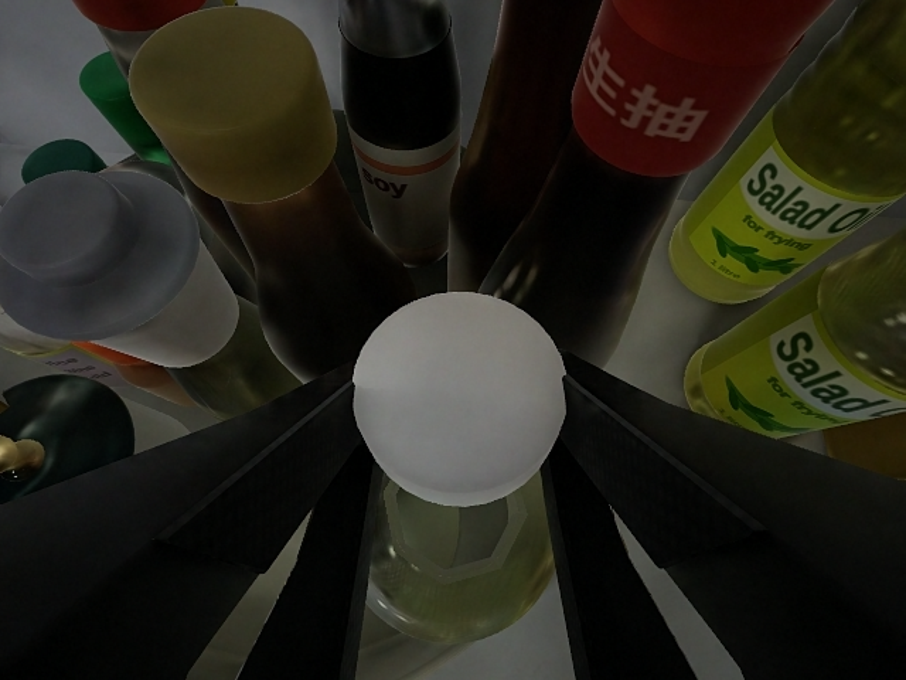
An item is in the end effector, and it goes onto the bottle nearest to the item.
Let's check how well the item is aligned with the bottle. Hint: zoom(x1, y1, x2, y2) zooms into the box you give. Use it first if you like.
zoom(280, 230, 700, 650)
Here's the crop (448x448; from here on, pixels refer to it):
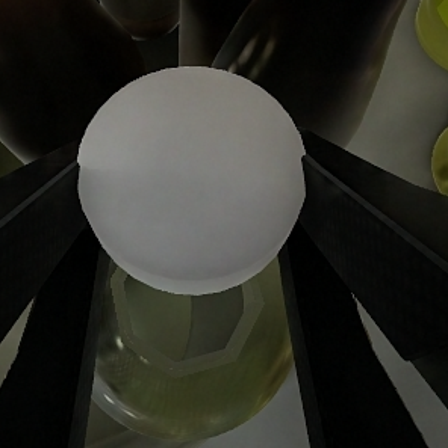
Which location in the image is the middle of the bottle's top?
(186, 291)
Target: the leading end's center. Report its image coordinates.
(192, 190)
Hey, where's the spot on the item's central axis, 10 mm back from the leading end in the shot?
(191, 161)
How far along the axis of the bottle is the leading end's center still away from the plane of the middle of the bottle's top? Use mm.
Hard to tell when looking along the axis: probably 7 to 18 mm. A look from the side would settle it.
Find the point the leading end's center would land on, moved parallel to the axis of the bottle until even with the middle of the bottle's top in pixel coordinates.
(189, 206)
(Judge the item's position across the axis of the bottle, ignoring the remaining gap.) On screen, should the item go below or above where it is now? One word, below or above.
below
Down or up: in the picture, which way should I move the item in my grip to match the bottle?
down
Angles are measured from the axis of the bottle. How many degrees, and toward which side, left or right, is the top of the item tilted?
2 degrees, left
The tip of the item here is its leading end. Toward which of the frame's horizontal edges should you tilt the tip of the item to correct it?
Toward the top edge
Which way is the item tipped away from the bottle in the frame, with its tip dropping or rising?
dropping
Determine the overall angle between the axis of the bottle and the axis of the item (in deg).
10°
